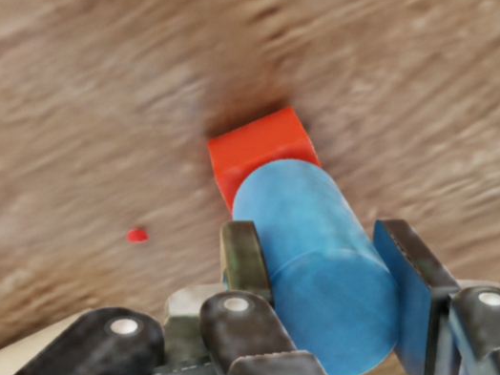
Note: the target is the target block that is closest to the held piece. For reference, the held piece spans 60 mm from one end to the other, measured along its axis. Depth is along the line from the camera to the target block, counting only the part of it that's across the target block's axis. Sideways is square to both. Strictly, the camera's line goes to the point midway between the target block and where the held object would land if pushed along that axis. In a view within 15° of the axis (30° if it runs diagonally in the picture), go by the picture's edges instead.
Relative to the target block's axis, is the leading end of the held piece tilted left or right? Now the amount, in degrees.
0°
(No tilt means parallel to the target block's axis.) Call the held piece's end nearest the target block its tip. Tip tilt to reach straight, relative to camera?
5° toward the camera.
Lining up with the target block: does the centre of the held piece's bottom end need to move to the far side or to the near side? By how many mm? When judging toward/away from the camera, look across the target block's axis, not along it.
15.0 mm to the far side
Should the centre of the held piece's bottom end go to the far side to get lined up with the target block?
Yes
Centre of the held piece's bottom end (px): (286,210)
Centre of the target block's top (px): (298,244)
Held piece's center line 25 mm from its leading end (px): (301,248)
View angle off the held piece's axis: 23°
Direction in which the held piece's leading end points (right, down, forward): [-0.01, -0.33, 0.94]
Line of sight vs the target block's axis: 31°
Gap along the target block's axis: 6.2 mm
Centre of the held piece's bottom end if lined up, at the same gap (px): (302,255)
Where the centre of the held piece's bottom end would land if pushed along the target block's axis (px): (282,200)
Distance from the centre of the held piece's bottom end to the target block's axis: 15.0 mm
